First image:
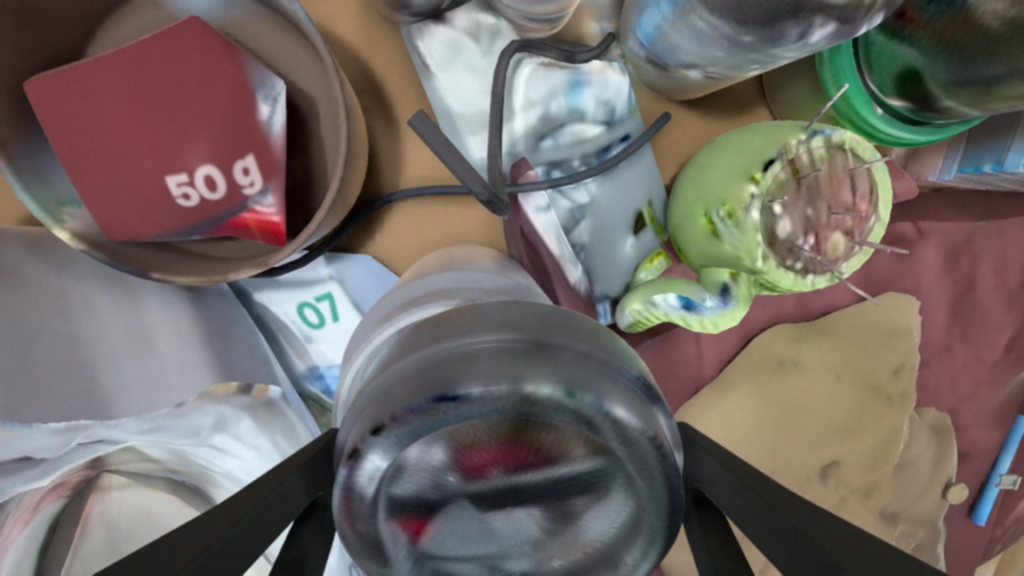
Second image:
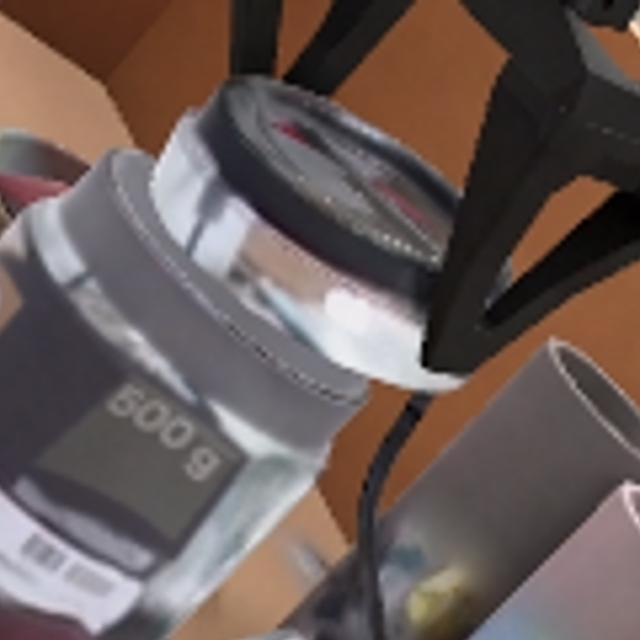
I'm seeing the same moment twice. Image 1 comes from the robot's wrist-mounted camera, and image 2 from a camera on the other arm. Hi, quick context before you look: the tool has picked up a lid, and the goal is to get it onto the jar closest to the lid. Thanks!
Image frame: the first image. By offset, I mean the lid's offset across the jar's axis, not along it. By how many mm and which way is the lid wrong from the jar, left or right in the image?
13 mm right

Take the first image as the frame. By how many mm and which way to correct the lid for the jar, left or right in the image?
13 mm left

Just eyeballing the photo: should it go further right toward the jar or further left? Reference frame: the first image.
It should go further left.

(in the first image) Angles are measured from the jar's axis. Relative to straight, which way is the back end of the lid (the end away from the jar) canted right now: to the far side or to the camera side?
Far side

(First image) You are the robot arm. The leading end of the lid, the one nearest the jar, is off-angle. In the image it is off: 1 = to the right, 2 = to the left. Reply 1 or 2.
1

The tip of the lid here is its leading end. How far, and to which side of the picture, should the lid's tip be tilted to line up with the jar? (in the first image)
5° to the left

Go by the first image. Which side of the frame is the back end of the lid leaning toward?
Left

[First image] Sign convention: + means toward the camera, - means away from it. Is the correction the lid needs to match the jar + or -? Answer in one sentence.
The correction is -.

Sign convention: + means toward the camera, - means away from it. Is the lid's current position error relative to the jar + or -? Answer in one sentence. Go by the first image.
The error is +.
